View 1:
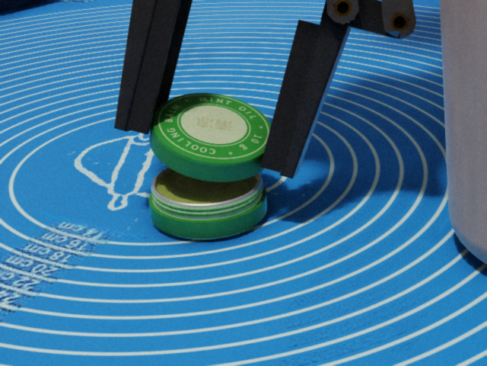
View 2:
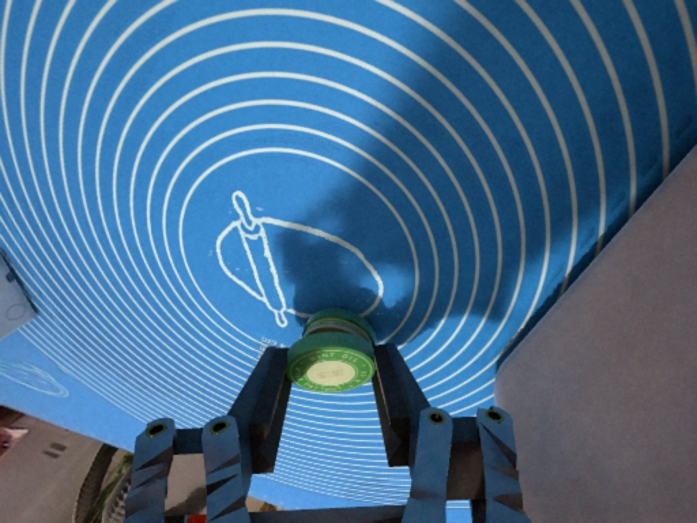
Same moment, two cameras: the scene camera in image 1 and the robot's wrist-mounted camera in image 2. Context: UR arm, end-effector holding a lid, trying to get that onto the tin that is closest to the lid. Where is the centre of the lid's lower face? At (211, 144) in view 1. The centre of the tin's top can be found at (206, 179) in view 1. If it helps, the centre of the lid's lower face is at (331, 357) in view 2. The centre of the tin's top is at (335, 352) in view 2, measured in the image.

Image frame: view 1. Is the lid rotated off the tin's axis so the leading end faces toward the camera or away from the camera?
Away

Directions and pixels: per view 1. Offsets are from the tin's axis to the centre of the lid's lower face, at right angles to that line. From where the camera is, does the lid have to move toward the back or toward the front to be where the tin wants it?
front
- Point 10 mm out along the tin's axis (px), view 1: (204, 155)
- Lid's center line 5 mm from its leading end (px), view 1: (212, 133)
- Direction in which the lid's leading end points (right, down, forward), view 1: [-0.15, 0.78, 0.60]
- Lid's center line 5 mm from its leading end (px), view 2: (331, 366)
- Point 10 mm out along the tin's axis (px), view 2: (331, 366)
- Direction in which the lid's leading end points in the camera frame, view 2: [-0.04, -0.66, 0.75]
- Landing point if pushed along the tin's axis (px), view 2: (335, 342)
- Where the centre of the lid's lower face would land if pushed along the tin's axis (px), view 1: (212, 170)

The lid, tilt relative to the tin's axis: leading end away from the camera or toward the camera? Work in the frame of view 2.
Toward
